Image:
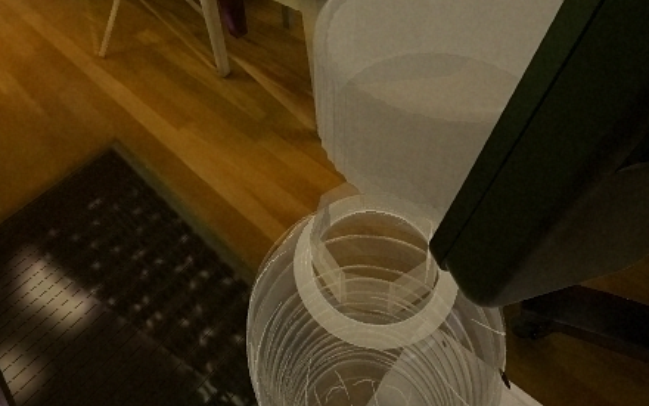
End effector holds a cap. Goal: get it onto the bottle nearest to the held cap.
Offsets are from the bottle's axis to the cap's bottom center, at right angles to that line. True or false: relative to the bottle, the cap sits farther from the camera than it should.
False
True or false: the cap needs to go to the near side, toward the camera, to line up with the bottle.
False
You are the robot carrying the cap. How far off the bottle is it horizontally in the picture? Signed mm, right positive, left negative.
+7 mm
